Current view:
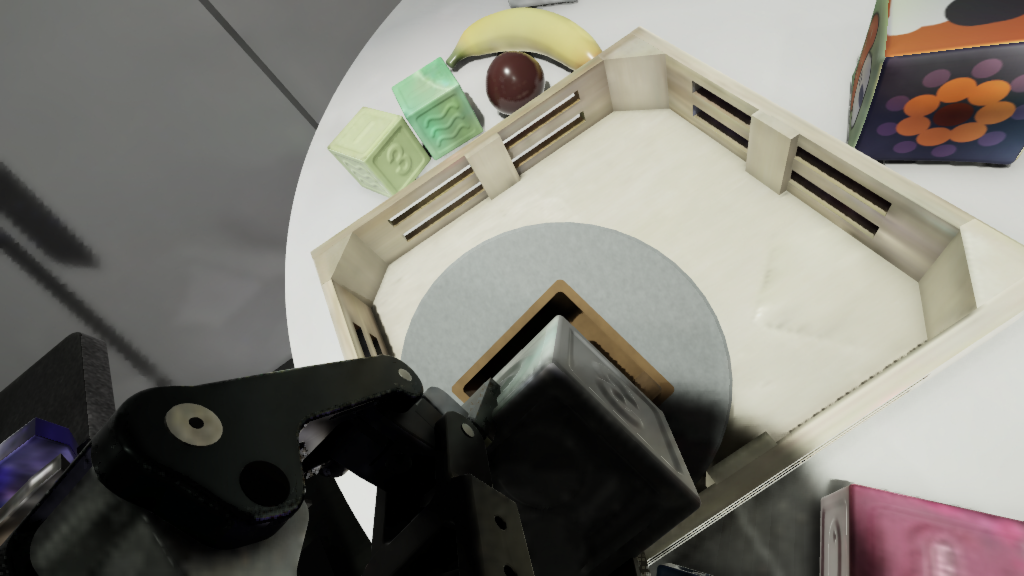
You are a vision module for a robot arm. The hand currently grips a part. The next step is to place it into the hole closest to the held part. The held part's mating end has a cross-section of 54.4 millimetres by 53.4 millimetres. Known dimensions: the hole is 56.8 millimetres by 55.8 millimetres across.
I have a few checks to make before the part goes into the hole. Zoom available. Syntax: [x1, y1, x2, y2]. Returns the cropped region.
[390, 146, 820, 576]
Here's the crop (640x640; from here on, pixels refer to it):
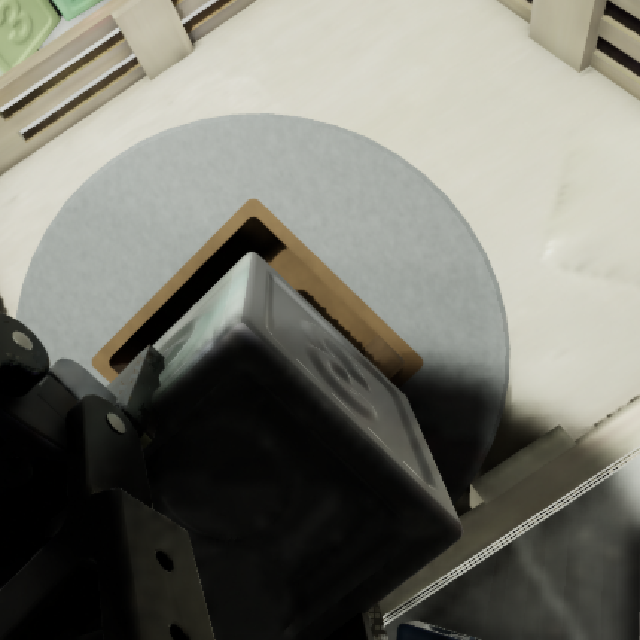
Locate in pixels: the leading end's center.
(252, 394)
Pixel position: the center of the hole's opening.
(253, 362)
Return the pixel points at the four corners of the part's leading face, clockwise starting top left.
(105, 391), (252, 247), (409, 397), (253, 531)
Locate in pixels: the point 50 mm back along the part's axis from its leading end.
(243, 513)
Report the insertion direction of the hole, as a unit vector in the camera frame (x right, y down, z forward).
[0.09, -0.13, 0.99]
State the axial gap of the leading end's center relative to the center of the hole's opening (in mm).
10.2 mm
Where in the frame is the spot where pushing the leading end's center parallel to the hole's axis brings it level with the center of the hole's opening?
(252, 379)
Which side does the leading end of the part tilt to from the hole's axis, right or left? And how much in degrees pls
Right, 2°
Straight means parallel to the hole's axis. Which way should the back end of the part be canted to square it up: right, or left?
It should be canted right.
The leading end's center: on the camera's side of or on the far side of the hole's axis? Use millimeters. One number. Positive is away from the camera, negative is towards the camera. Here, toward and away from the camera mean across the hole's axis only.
+4.8
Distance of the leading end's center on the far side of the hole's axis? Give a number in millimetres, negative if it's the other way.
+4.8
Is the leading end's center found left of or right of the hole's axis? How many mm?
Left, 0.4 mm
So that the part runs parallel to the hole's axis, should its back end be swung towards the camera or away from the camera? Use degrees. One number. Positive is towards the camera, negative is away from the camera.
+2
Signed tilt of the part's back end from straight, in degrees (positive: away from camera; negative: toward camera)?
+2°
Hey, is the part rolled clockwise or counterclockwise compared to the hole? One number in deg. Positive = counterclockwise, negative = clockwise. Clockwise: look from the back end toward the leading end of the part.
0
